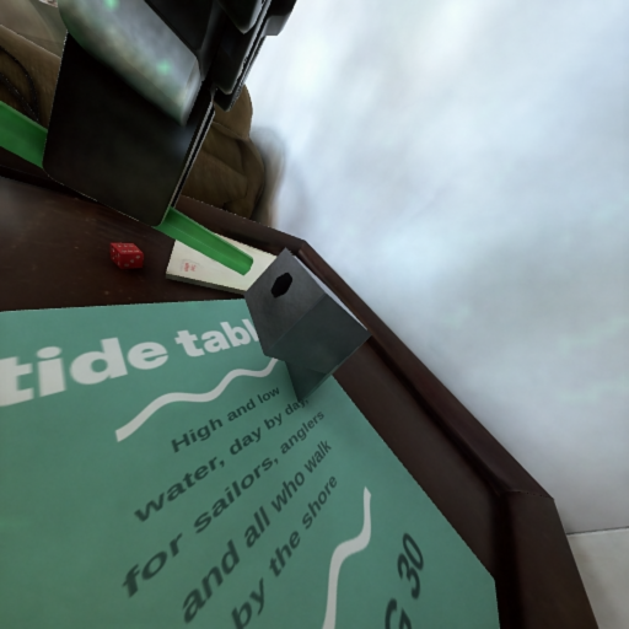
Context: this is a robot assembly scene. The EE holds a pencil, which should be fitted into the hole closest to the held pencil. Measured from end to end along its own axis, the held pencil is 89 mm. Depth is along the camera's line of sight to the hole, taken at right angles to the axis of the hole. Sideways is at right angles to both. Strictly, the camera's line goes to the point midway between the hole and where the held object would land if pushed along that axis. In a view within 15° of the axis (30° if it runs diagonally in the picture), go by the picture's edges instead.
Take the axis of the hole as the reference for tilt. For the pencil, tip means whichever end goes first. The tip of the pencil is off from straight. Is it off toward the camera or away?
toward
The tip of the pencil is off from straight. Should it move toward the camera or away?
away
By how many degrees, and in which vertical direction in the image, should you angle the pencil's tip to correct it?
5° down
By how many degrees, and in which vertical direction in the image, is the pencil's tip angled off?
5° up
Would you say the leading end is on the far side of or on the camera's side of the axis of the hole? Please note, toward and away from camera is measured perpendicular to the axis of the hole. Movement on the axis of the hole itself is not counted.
far side
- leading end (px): x=248, y=266
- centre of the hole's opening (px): x=281, y=284
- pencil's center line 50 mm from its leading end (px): x=70, y=163
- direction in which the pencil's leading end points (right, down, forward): [0.68, 0.36, 0.63]
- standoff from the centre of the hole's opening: 11 mm
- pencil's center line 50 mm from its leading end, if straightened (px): x=68, y=141
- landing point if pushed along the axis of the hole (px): x=268, y=280
